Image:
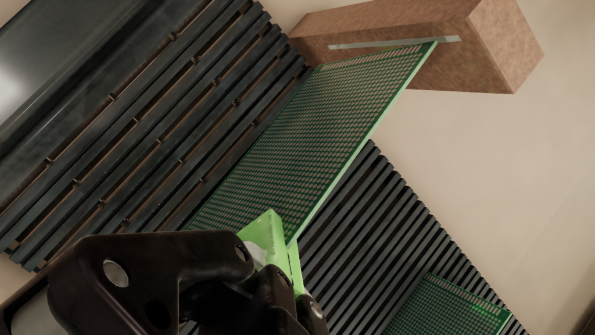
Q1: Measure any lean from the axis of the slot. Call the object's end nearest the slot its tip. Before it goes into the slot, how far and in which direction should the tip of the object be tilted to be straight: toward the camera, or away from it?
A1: 7.8° toward the camera
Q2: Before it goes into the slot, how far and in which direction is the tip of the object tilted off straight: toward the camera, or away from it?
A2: 7.8° away from the camera
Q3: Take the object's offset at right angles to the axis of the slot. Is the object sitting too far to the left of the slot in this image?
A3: Yes
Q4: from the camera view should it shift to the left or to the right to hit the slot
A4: to the right
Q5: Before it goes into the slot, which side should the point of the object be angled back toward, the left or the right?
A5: It should be angled back toward the right.
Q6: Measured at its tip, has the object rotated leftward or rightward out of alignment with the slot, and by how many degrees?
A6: Leftward, 2.7°
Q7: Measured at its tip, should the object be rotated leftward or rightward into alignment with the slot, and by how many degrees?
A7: Rightward, 2.7°
